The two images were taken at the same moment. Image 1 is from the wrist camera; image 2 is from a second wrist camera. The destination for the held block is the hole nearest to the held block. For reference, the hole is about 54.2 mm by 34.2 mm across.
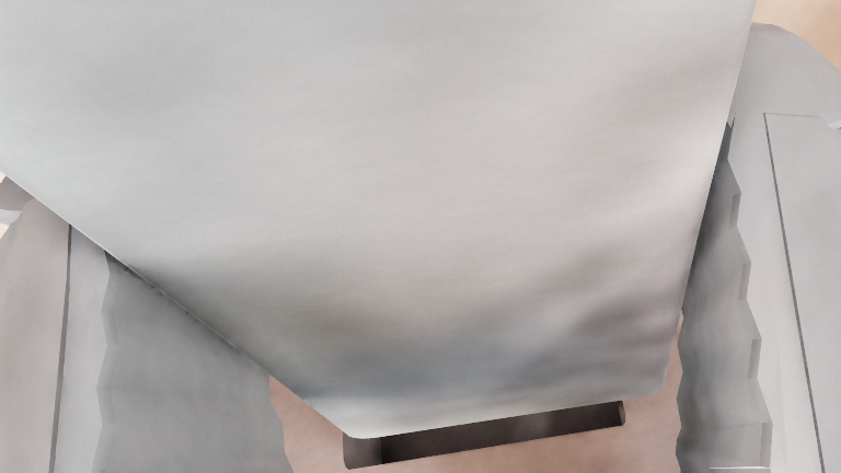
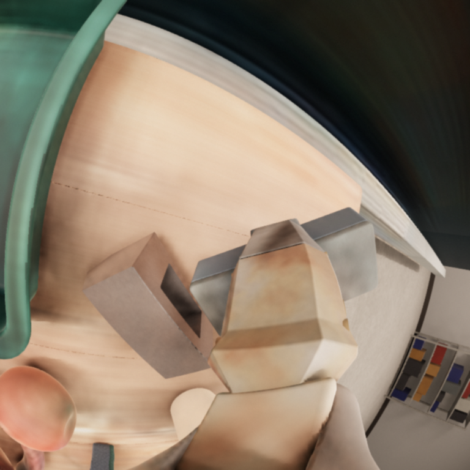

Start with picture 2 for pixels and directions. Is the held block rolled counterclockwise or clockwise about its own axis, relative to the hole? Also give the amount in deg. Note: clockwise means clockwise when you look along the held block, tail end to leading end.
0.3° clockwise
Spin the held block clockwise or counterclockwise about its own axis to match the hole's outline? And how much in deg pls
0.3° counterclockwise
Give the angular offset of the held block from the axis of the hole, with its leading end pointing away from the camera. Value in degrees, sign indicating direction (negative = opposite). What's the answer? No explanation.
4.9
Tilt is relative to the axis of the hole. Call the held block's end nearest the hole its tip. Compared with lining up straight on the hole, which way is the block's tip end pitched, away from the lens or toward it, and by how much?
Away from the lens, 4.9°
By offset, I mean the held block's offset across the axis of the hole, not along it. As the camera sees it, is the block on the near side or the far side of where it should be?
the far side
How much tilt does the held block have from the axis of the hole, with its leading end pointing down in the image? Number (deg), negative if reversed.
-5.5
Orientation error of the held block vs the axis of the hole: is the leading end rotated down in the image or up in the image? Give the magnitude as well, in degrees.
5.5° up
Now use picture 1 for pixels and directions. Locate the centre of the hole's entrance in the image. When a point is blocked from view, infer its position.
[471, 364]
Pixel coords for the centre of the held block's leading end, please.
[491, 327]
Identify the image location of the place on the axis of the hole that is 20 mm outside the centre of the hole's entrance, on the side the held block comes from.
[450, 320]
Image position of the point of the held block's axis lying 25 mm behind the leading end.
[472, 274]
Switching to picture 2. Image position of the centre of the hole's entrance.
[183, 301]
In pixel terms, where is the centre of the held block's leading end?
[208, 300]
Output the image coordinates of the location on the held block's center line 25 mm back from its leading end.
[239, 292]
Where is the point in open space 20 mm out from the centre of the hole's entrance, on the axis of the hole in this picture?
[206, 292]
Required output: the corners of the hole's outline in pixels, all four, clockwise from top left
[169, 262], [201, 311], [200, 339], [160, 287]
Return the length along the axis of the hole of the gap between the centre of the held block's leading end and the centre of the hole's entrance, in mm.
17.5
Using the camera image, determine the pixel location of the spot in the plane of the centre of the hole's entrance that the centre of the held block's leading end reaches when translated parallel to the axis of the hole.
[188, 308]
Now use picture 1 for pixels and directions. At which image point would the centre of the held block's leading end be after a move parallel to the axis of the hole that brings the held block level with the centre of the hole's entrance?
[506, 365]
